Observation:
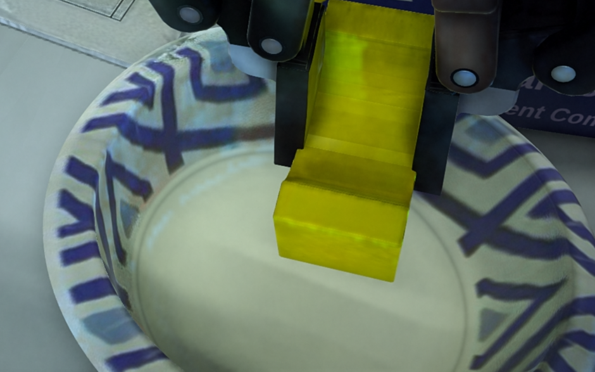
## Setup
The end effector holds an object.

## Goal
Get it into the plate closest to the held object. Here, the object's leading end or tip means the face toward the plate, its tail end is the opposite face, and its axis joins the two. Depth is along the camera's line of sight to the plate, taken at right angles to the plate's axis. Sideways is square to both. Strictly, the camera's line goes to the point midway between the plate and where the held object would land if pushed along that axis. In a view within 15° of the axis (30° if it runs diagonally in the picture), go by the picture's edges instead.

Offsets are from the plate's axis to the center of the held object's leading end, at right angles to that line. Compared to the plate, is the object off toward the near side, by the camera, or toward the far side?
Toward the far side, 5 mm.
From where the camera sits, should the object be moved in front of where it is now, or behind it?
in front
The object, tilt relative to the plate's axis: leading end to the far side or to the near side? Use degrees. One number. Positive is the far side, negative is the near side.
21.2
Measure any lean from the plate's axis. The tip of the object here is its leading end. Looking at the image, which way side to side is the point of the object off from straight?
Right
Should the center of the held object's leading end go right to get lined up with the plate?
no
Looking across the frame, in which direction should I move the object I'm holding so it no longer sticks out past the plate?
To the left.
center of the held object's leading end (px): (359, 162)
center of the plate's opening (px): (330, 210)
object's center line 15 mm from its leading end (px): (361, 138)
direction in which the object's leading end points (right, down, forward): [0.13, 0.43, 0.89]
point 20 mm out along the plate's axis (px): (347, 162)
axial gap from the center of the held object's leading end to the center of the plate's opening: 17 mm
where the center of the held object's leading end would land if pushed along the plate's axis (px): (344, 201)
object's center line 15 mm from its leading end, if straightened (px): (374, 123)
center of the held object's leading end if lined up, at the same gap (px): (344, 170)
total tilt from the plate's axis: 22.1 degrees
